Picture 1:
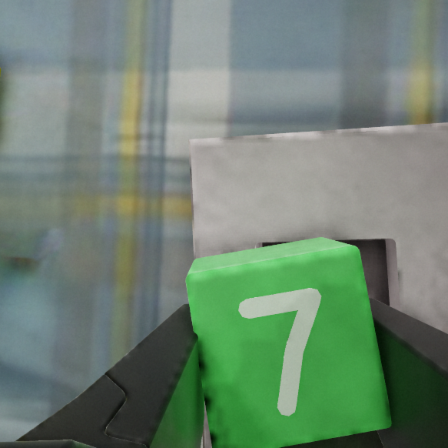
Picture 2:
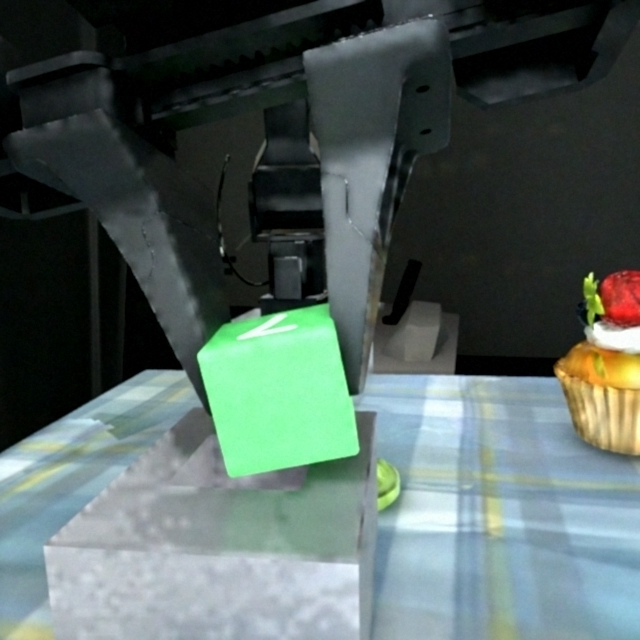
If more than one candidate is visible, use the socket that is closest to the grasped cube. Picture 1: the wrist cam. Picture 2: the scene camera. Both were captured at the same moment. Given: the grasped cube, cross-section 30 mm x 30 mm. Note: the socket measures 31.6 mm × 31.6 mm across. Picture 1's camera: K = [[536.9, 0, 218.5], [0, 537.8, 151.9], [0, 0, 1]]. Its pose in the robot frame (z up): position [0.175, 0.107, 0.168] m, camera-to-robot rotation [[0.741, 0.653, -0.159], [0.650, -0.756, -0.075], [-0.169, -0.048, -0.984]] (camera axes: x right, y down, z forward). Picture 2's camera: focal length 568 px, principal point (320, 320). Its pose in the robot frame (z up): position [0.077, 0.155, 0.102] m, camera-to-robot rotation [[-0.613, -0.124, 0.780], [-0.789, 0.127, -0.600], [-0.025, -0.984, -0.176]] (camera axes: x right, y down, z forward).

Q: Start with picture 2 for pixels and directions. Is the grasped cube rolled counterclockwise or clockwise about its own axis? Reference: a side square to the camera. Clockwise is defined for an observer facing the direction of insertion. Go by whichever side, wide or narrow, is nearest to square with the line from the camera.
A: clockwise
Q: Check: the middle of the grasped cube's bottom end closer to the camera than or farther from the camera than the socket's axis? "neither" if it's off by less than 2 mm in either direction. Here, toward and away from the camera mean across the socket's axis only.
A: closer
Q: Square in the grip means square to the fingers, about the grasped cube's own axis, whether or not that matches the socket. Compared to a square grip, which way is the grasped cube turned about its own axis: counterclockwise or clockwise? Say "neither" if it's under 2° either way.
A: counterclockwise
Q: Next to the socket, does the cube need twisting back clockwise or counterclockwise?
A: clockwise
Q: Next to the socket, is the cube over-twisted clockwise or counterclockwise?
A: counterclockwise
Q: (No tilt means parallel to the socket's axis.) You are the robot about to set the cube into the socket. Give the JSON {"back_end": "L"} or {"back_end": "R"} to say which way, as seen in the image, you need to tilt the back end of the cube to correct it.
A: {"back_end": "R"}
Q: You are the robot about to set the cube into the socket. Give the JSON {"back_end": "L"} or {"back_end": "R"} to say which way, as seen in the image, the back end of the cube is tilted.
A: {"back_end": "L"}
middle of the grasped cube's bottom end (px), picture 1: (270, 315)
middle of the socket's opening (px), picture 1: (327, 310)
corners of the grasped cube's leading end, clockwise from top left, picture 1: (192, 258), (324, 235), (350, 373), (214, 397)
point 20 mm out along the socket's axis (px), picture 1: (331, 336)
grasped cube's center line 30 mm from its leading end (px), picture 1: (288, 351)
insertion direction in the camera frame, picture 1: [0.17, 0.05, 0.98]
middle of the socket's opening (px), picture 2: (249, 459)
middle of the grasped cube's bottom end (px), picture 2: (297, 440)
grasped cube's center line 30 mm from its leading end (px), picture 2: (270, 325)
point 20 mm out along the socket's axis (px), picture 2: (246, 383)
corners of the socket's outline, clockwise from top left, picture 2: (210, 434), (319, 437), (300, 491), (165, 485)
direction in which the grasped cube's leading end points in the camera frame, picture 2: [0.20, 0.96, 0.19]
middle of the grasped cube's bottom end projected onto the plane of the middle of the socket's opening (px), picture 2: (298, 461)
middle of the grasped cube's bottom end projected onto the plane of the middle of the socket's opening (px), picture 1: (272, 309)
